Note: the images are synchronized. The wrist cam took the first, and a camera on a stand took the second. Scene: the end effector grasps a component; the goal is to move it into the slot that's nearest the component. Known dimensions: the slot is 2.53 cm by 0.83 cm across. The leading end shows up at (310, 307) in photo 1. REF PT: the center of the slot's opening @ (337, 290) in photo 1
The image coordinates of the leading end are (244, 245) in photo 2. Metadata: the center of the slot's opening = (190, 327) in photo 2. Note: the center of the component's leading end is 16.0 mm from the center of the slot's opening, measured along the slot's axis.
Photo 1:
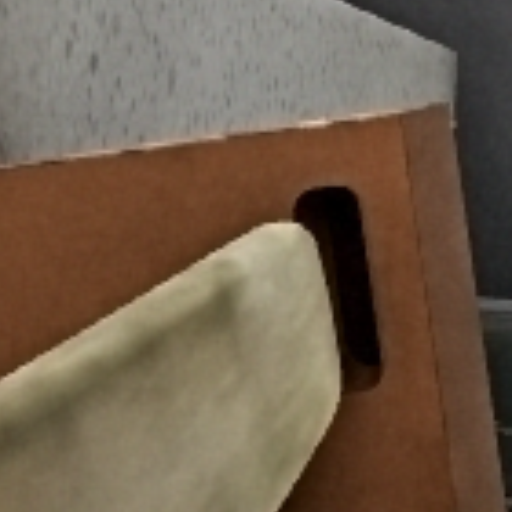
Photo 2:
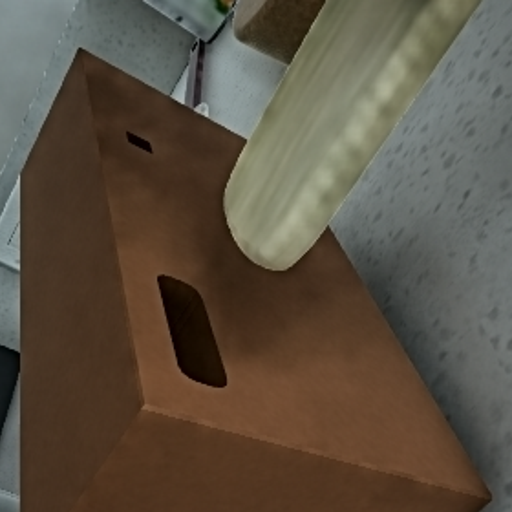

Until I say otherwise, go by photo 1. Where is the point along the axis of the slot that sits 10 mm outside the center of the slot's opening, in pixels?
(318, 304)

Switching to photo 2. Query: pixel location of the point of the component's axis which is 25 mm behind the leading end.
(348, 83)

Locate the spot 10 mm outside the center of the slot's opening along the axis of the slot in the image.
(225, 277)

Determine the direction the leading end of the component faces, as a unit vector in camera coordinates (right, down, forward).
[-0.53, 0.73, 0.42]

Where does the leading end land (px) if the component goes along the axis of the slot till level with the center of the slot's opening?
(187, 328)

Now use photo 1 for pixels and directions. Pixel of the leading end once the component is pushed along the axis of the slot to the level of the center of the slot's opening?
(342, 285)

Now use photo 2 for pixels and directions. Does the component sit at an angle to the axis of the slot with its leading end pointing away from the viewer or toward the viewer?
Toward

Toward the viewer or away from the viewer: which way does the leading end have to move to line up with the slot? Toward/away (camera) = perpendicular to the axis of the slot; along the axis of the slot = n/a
Away

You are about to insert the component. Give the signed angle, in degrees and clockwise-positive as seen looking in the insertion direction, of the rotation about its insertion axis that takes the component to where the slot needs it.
+2°

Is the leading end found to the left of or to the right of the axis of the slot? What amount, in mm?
Left, 0.3 mm

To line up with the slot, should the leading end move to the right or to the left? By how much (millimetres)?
Right, 0.3 mm

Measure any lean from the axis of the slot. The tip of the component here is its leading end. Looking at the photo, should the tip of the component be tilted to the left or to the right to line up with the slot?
To the left.

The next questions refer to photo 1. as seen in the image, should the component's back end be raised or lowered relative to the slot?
it should be raised.

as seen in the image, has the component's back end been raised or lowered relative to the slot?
it's been lowered.

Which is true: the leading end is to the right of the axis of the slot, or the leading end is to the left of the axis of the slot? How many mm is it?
Right, 0.6 mm
